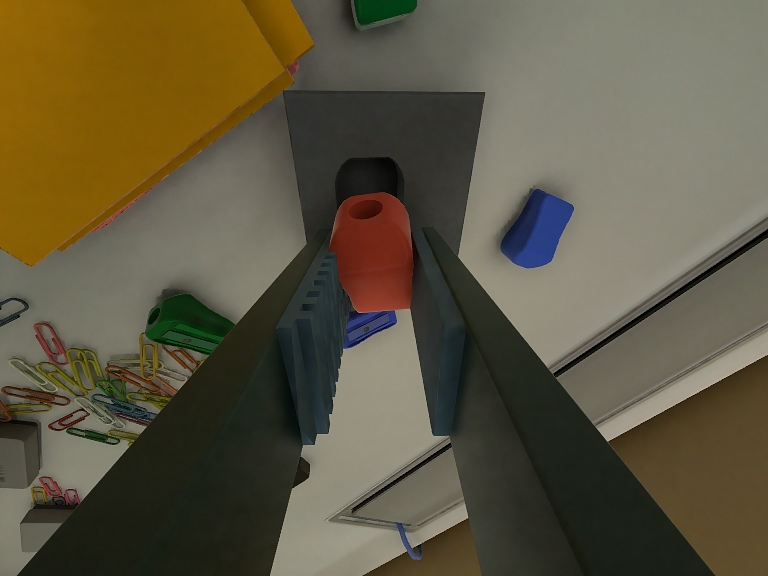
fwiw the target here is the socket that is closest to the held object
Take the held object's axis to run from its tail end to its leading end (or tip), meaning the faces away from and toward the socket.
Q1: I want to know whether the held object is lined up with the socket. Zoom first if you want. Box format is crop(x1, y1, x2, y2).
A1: crop(210, 110, 450, 350)
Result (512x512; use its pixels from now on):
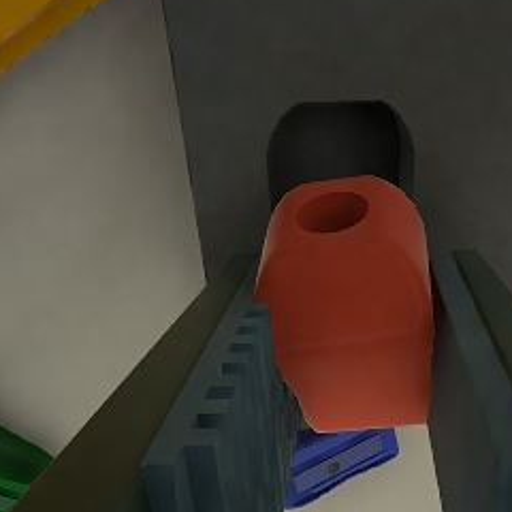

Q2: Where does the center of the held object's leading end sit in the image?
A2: (359, 295)

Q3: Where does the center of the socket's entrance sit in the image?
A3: (343, 230)

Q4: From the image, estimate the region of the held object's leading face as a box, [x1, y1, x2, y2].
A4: [269, 174, 436, 385]

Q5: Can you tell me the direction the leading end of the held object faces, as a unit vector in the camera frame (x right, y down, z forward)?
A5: [0.01, -0.74, 0.68]

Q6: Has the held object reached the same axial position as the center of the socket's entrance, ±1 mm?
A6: No

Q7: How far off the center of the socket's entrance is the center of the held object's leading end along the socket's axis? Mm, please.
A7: 17 mm

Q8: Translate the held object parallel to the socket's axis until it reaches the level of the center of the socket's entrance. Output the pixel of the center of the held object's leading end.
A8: (344, 248)

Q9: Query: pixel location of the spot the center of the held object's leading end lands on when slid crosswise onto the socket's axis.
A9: (358, 274)

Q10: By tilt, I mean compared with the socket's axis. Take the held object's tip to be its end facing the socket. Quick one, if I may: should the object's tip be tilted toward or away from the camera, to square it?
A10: Away

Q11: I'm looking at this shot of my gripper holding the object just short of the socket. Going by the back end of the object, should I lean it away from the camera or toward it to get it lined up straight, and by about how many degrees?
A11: Toward the camera, 11°

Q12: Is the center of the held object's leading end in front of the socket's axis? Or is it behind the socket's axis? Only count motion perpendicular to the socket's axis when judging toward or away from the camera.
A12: Behind

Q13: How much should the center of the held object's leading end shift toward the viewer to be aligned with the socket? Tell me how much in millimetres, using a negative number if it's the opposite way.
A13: 3

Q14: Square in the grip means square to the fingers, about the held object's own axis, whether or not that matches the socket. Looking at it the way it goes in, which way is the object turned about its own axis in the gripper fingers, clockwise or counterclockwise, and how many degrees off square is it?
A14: 8° counterclockwise

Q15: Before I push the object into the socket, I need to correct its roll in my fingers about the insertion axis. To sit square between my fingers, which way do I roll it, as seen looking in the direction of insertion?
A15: Clockwise

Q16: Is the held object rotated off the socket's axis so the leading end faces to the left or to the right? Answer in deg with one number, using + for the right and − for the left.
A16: 13

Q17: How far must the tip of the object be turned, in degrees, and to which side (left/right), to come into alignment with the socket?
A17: 13 degrees, left

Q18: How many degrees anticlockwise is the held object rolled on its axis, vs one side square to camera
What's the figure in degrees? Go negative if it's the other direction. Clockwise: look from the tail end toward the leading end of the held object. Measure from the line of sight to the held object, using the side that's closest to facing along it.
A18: 11

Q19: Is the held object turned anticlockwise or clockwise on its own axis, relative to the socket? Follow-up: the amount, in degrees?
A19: 10° anticlockwise
